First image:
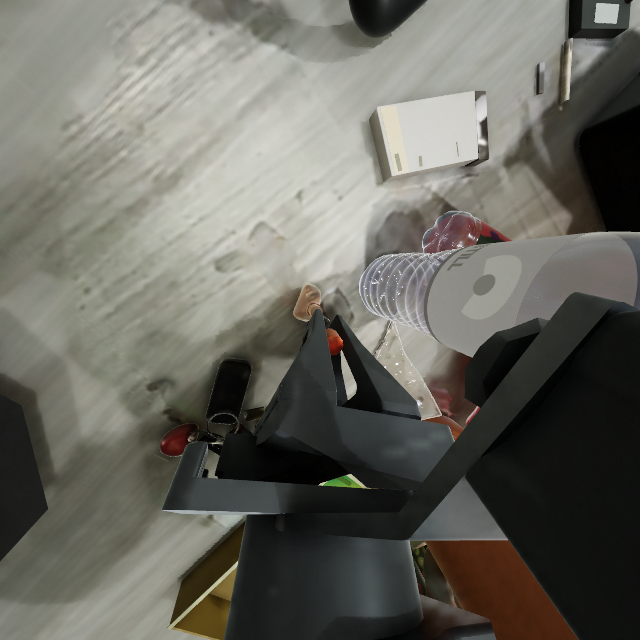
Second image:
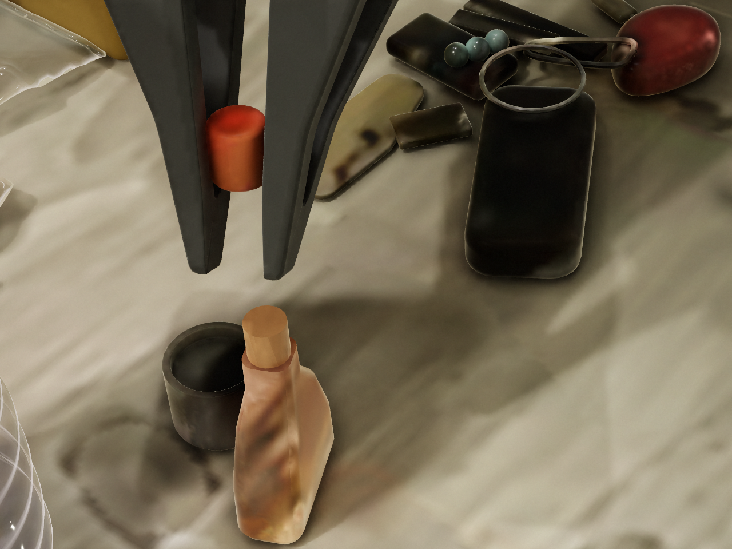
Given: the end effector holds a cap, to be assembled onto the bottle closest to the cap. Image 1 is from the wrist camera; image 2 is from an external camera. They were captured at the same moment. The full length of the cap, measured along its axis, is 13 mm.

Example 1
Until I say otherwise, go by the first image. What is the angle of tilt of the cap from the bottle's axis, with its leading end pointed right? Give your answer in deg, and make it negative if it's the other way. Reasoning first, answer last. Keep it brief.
Leading end at [327, 337]
10 mm back along its center line: [332, 344]
If it were straight, that would be at [332, 342]
The difference has a component of 0.4 px left
At about 1.69 px/mm, that's 0.4 / 1.69 = 0.2 mm
Its rear end leans asin(0.2 / 10) = 1° that way, so its leading end points right
=> +1
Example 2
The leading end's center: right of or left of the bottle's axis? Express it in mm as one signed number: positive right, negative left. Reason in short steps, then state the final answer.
Leading end at [327, 337], bottle at [316, 312]
Gap along the axis ≈ 32.0 mm
Pushed straight on, it lands at [317, 324]
Its miss has a component of 0.4 px right
Scale that way ≈ 1.31 px/mm
Offset = 0.4 / 1.31 = 0.3 mm
=> +0.3
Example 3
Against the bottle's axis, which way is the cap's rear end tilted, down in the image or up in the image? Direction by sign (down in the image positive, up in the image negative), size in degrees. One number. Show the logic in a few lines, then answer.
Leading end at [327, 337]
10 mm back along its center line: [332, 344]
If it were straight, that would be at [332, 342]
The difference has a component of 1.1 px down in the image
At about 1.65 px/mm, that's 1.1 / 1.65 = 0.7 mm
Its rear end leans asin(0.7 / 10) = 4° that way, so its leading end points up in the image
=> +4
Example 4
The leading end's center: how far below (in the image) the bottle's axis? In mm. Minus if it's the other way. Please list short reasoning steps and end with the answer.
Leading end at [327, 337], bottle at [316, 312]
Gap along the axis ≈ 32.0 mm
Pushed straight on, it lands at [317, 324]
Its miss has a component of 12.3 px down in the image
Scale that way ≈ 1.3 px/mm
Offset = 12.3 / 1.3 = 9.5 mm
=> +9.5
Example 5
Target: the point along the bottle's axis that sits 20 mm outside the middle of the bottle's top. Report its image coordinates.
[322, 318]
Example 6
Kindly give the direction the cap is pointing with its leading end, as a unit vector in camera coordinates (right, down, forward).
[-0.20, -0.30, 0.93]
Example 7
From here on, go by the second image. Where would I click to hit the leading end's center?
[241, 175]
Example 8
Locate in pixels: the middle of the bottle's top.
[264, 321]
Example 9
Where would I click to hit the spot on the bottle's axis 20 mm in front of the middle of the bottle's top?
[255, 251]
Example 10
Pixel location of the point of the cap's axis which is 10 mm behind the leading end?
[237, 134]
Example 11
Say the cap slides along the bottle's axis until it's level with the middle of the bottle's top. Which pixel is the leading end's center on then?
[258, 289]
